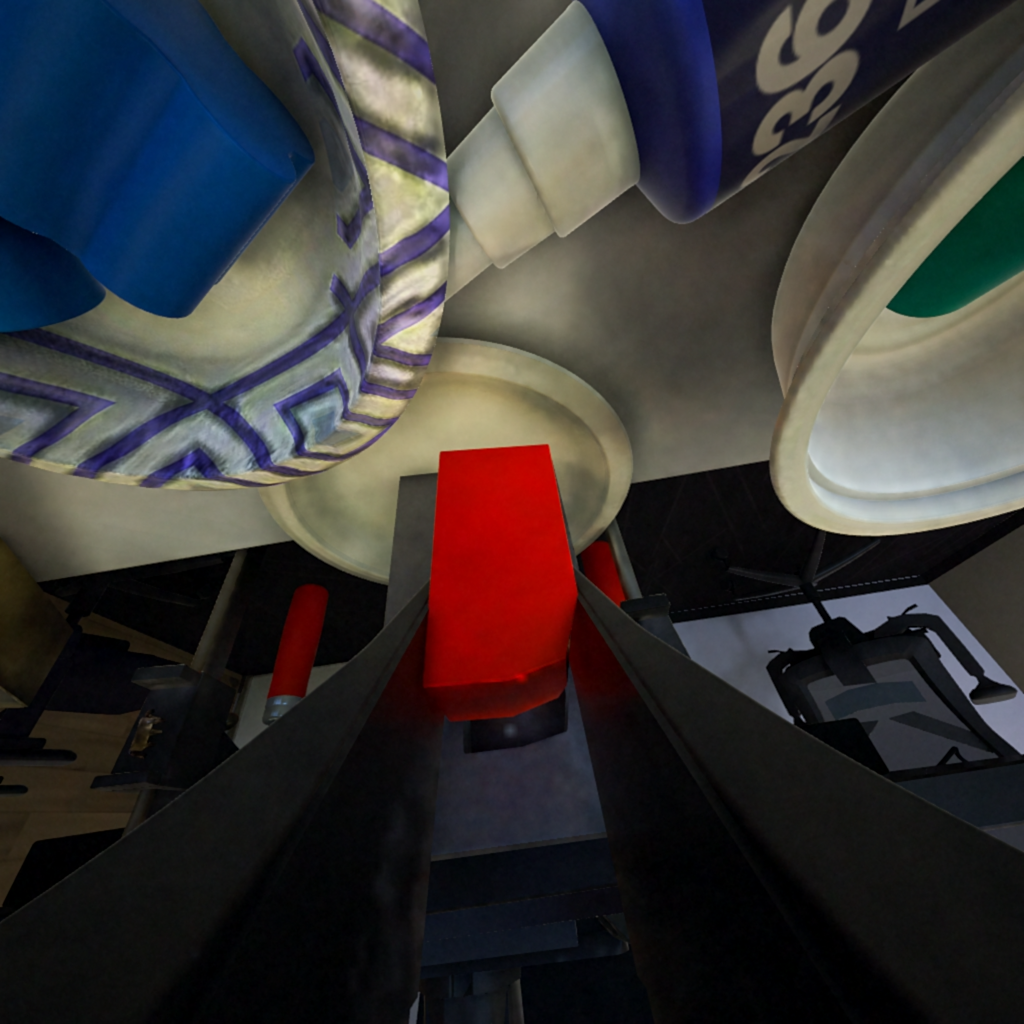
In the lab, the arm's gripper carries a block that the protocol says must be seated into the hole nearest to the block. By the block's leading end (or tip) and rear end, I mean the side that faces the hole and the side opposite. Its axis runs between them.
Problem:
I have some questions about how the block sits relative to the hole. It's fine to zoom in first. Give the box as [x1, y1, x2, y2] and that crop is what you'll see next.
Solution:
[340, 470, 730, 860]
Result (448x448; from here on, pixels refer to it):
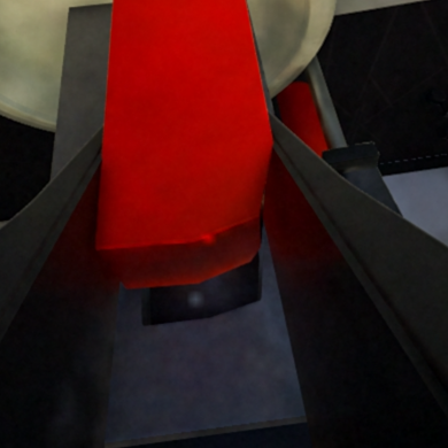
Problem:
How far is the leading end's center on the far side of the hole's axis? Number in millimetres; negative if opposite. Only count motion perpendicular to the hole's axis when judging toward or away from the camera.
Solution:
1.9
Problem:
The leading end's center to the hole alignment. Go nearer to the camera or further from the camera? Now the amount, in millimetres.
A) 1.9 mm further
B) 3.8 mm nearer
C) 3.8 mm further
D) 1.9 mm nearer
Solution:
D
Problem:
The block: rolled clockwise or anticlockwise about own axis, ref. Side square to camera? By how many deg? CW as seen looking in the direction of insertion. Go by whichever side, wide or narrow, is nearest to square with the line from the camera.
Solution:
2.0° clockwise
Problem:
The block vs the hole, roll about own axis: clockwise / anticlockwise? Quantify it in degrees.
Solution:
2.1° clockwise
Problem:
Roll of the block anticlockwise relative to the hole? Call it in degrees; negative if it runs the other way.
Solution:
-2.1
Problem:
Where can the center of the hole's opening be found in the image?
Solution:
x=196, y=189
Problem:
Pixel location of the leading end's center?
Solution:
x=190, y=147
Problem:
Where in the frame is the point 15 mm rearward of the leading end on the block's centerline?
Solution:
x=186, y=115
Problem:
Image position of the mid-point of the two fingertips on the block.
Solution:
x=183, y=123
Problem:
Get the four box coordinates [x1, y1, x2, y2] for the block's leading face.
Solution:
[125, 48, 258, 287]
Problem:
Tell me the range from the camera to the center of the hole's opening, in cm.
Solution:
12.8 cm
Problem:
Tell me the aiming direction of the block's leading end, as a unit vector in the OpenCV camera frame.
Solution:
[0.03, 0.63, 0.78]
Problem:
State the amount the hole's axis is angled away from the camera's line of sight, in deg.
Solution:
21.1
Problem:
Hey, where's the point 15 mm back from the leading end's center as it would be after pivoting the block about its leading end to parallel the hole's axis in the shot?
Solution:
x=185, y=115
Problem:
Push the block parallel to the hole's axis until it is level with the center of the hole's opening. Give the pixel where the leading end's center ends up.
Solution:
x=194, y=182
